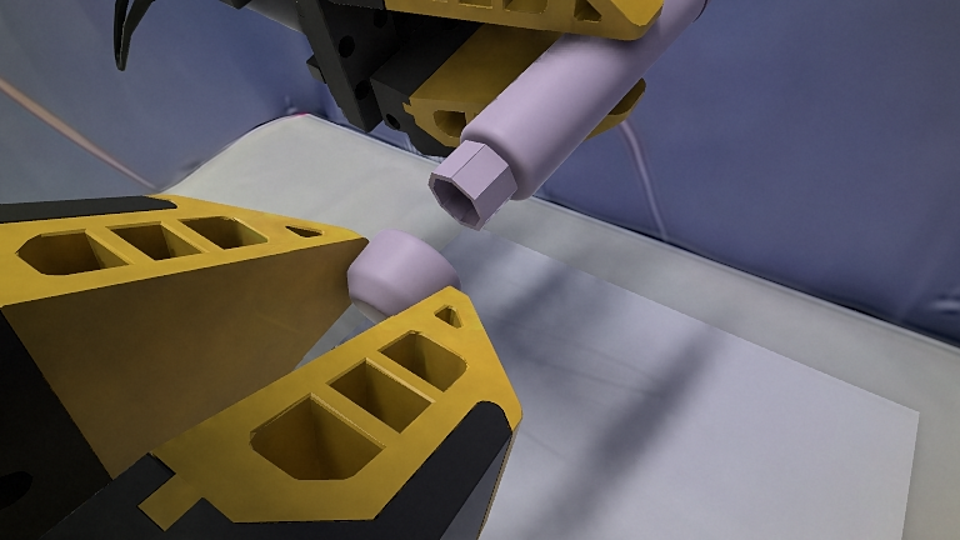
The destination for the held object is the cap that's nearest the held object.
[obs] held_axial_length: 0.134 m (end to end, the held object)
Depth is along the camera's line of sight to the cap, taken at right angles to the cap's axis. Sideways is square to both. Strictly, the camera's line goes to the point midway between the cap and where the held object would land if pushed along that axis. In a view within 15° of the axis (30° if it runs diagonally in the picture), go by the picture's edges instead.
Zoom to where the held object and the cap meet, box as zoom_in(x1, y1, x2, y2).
zoom_in(300, 0, 690, 390)
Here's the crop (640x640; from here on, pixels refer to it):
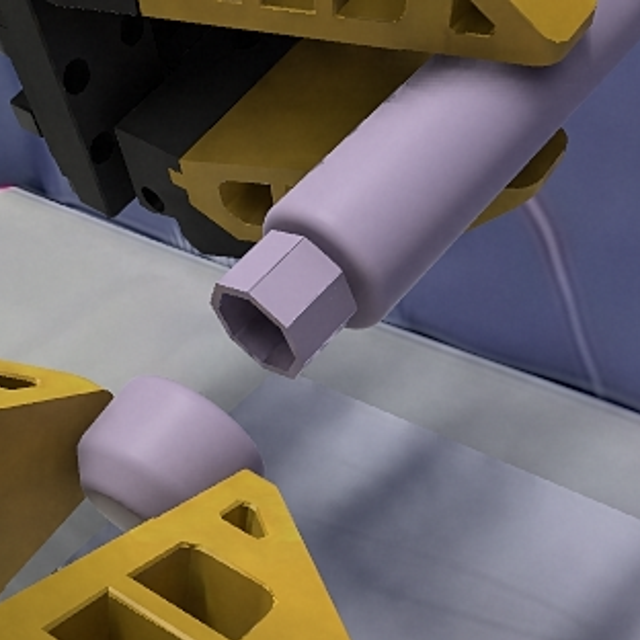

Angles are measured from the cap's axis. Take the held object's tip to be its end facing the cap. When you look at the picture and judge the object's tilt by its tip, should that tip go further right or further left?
The tip should go further right.

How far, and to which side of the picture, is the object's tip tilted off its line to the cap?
6° to the left

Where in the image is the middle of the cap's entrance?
(201, 426)

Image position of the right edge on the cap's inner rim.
(257, 470)

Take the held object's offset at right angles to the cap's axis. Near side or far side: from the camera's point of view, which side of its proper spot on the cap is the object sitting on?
Near side

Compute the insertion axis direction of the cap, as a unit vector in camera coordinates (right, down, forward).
[-0.54, 0.76, -0.38]

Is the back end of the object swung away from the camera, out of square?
No

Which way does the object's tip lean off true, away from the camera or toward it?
Away

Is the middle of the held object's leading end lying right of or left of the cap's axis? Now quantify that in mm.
left, 1.9 mm

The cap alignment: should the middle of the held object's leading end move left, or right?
right

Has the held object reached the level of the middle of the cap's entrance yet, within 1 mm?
no

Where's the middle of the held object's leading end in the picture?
(255, 332)

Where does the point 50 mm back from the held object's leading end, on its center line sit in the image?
(469, 117)
